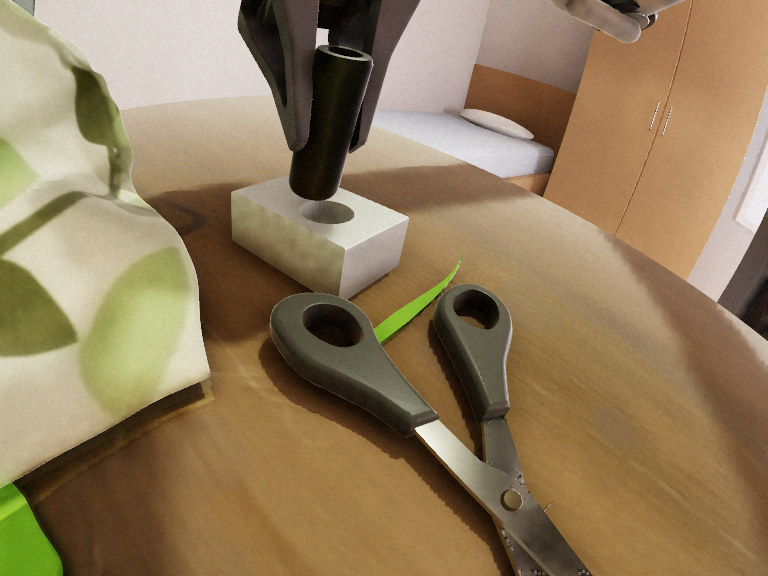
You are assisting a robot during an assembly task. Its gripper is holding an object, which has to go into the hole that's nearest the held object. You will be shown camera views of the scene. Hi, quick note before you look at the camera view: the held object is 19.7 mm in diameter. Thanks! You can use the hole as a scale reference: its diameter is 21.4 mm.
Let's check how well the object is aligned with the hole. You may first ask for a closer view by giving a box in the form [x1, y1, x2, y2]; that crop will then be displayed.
[150, 0, 450, 300]
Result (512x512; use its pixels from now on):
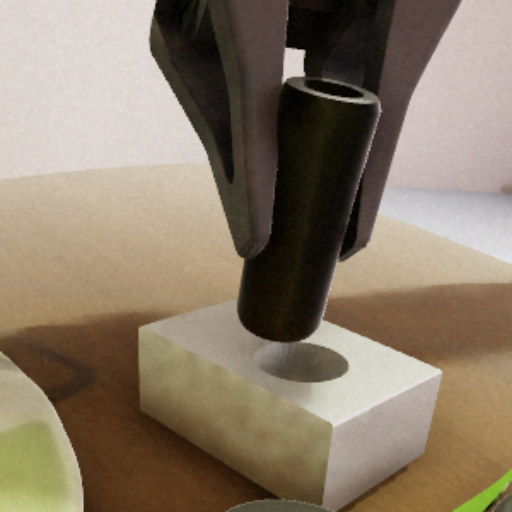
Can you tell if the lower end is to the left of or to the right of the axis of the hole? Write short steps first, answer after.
Lower end at (278, 319), hole at (301, 360)
Gap along the axis ≈ 6.6 mm
Pushed straight in, it lands at (275, 345)
Its miss has a component of 27.7 px left
Scale that way ≈ 4.37 px/mm
Offset = 27.7 / 4.37 = 6.3 mm
Final answer: Left
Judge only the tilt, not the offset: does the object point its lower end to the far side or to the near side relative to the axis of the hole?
Far side
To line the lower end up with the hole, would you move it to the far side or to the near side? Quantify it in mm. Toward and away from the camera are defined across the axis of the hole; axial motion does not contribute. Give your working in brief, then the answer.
Lower end at (278, 319), hole at (301, 360)
Gap along the axis ≈ 6.6 mm
Pushed straight in, it lands at (275, 345)
Its miss has a component of 13.1 px to the far side
Scale that way ≈ 1.77 px/mm
Offset = 13.1 / 1.77 = 7.4 mm
Final answer: Near side, 7.4 mm
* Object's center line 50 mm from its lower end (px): (327, 109)
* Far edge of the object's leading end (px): (281, 297)
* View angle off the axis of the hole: 65°
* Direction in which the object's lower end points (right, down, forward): [-0.28, 0.65, 0.70]
